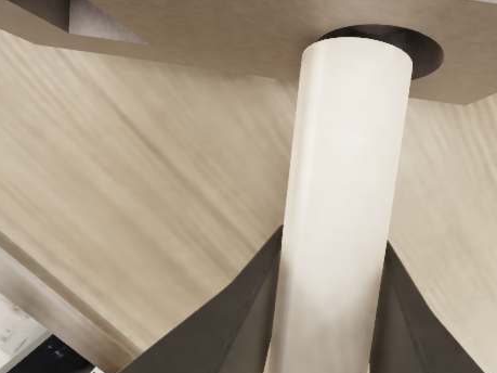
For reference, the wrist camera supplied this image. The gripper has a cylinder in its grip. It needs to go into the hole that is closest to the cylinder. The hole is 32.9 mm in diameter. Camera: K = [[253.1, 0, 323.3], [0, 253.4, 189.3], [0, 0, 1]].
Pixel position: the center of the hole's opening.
[375, 60]
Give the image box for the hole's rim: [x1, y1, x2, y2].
[312, 24, 443, 82]
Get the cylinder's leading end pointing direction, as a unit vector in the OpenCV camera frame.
[0.12, -0.99, -0.09]
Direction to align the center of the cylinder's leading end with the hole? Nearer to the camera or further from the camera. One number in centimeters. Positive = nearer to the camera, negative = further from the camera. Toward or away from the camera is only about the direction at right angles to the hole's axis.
0.2
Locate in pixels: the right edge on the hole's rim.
[440, 66]
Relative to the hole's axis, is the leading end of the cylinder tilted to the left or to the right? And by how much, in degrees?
0°
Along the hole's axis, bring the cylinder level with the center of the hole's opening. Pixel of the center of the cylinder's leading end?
[356, 61]
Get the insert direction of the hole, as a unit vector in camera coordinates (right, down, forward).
[0.13, -0.99, -0.09]
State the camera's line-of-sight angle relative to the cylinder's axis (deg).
68°
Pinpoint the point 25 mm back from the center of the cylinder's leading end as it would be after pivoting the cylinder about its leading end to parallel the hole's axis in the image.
[343, 157]
